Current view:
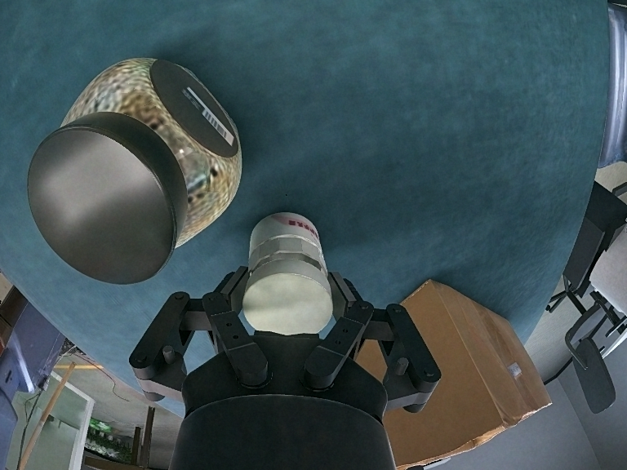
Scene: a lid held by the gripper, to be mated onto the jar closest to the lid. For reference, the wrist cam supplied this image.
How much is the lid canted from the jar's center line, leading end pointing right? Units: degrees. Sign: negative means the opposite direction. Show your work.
Leading end at (288, 293)
10 mm back along its center line: (287, 304)
If it were straight, that would be at (289, 305)
The difference has a component of 1.4 px left
At about 1.65 px/mm, that's 1.4 / 1.65 = 0.8 mm
Its back end leans asin(0.8 / 10) = 5° that way, so its leading end points right
Final answer: +5

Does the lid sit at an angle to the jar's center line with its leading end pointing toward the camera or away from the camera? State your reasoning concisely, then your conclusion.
Leading end at (288, 293)
10 mm back along its center line: (287, 304)
If it were straight, that would be at (289, 305)
The difference has a component of 1.6 px toward the camera
At about 1.06 px/mm, that's 1.6 / 1.06 = 1.5 mm
Its back end leans asin(1.5 / 10) = 9° that way, so its leading end points away from the camera
Final answer: Away

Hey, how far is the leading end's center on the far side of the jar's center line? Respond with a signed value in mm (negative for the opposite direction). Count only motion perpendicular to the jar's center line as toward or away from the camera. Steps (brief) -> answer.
Leading end at (288, 293), jar at (287, 281)
Gap along the axis ≈ 6.8 mm
Pushed straight on, it lands at (287, 286)
Its miss has a component of 4.7 px away from the camera
Scale that way ≈ 1.08 px/mm
Offset = 4.7 / 1.08 = 4.4 mm
Final answer: +4.4

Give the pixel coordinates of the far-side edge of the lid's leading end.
(290, 323)

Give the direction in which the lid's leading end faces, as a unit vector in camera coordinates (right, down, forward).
[-0.04, -0.46, 0.89]

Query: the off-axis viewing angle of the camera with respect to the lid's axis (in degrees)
39°

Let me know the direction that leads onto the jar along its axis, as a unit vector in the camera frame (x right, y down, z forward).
[-0.13, -0.58, 0.80]

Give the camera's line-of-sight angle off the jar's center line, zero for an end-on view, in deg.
45°

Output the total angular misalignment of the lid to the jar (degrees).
10°
